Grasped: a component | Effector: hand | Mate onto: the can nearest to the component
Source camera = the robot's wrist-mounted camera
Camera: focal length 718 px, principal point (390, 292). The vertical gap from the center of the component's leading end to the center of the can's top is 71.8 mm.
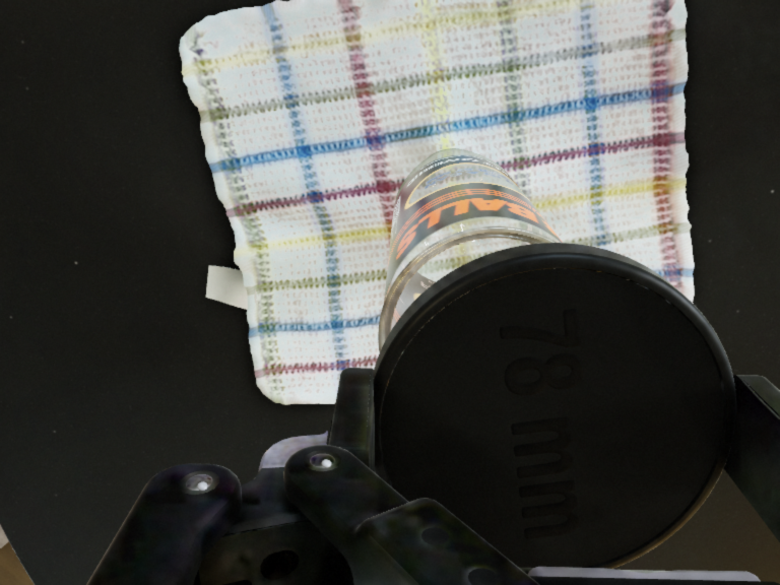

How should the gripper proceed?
Shift the component 6.7 mm left and 10.9 mm away from the camera. Then push it straight on.
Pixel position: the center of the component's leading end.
(542, 411)
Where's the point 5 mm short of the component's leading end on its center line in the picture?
(547, 422)
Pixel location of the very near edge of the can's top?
(457, 233)
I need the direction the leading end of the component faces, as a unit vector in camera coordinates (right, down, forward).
[0.02, -0.32, 0.95]
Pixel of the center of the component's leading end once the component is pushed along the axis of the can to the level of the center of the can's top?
(502, 304)
